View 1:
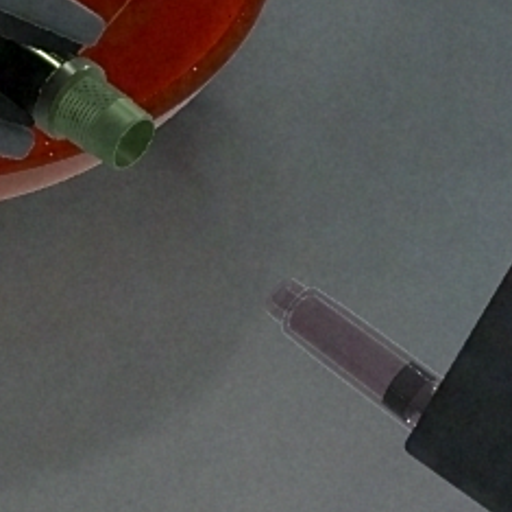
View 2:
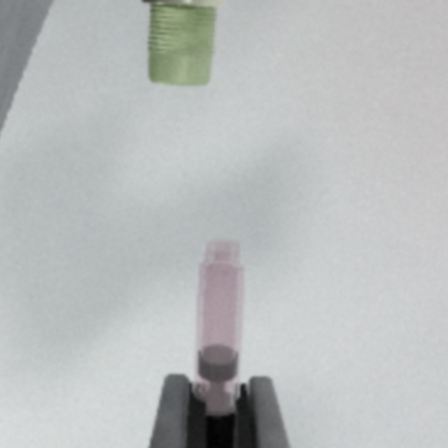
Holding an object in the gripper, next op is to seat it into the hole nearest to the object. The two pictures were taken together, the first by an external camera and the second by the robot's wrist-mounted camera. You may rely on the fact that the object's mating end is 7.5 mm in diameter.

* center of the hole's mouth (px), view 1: (133, 143)
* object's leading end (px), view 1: (278, 294)
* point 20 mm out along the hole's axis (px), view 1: (249, 226)
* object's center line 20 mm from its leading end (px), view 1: (400, 385)
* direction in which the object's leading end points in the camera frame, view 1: [-0.77, -0.52, 0.37]
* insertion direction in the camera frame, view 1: [-0.77, -0.51, 0.38]
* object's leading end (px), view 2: (222, 245)
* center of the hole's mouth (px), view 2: (179, 81)
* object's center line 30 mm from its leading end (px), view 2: (216, 404)
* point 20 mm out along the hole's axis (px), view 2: (172, 223)
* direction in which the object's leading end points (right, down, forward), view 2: [0.05, -0.99, -0.12]
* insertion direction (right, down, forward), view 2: [0.06, -0.99, -0.11]
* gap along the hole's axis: 25 mm
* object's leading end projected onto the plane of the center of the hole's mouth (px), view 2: (233, 79)
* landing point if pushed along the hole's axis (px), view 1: (135, 190)
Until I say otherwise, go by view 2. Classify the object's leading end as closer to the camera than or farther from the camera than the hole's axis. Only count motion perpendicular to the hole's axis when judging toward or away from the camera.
farther
